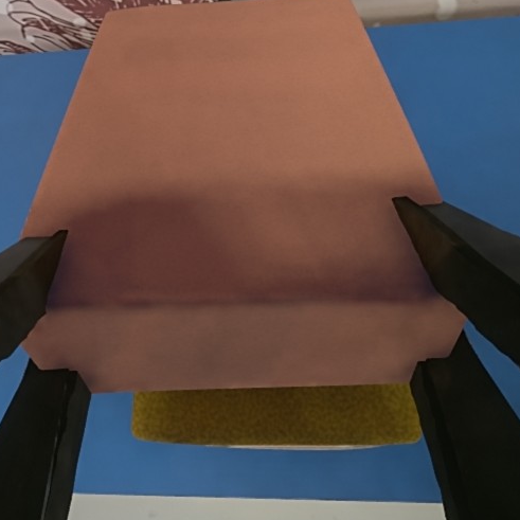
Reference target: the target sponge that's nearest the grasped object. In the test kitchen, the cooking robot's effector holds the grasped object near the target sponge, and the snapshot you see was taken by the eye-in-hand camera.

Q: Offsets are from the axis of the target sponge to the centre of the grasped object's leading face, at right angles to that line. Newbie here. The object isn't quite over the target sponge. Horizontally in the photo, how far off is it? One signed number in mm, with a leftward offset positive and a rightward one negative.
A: +6 mm
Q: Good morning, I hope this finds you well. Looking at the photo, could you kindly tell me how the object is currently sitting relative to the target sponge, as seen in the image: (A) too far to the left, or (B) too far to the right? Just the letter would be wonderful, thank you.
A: A
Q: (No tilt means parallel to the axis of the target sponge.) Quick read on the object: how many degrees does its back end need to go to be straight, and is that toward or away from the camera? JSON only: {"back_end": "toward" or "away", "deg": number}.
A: {"back_end": "toward", "deg": 15}
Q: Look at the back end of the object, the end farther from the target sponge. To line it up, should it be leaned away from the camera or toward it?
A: Toward it
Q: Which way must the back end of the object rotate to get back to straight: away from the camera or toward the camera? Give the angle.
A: Toward the camera, 15°
